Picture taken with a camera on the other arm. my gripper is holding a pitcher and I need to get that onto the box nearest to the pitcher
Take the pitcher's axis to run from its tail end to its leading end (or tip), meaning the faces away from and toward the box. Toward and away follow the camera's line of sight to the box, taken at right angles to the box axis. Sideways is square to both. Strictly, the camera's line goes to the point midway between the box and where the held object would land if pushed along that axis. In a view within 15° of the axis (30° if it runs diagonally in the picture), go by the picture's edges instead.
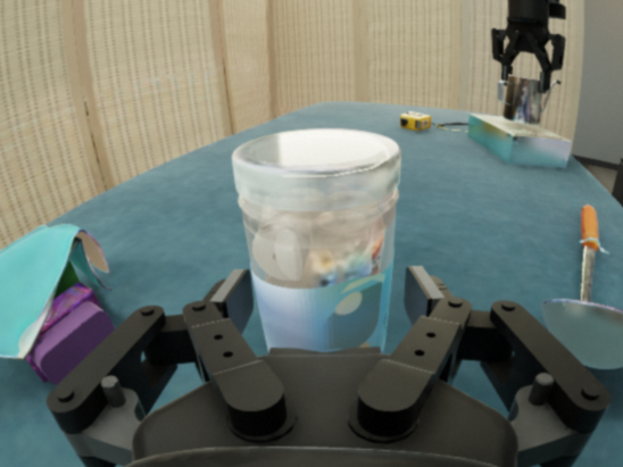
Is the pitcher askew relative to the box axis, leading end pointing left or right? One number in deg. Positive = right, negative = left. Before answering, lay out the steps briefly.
Leading end at (521,120)
50 mm back along its center line: (524,93)
If it were straight, that would be at (524,93)
The difference has a component of 0.3 px right
At about 0.55 px/mm, that's 0.3 / 0.55 = 0.5 mm
Its tail end leans asin(0.5 / 50) = 1° that way, so its leading end points left
Final answer: -1
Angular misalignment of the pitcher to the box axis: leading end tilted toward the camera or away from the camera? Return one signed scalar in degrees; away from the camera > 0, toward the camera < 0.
1
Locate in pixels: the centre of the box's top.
(517,125)
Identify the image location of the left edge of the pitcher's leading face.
(502,117)
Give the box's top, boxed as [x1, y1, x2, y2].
[469, 113, 572, 141]
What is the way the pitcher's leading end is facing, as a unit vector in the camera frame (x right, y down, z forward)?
[0.03, 0.88, 0.47]
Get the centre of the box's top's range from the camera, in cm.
63.5 cm
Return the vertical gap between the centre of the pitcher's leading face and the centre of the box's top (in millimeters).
9.9
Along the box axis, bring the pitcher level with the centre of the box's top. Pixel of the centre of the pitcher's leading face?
(520,125)
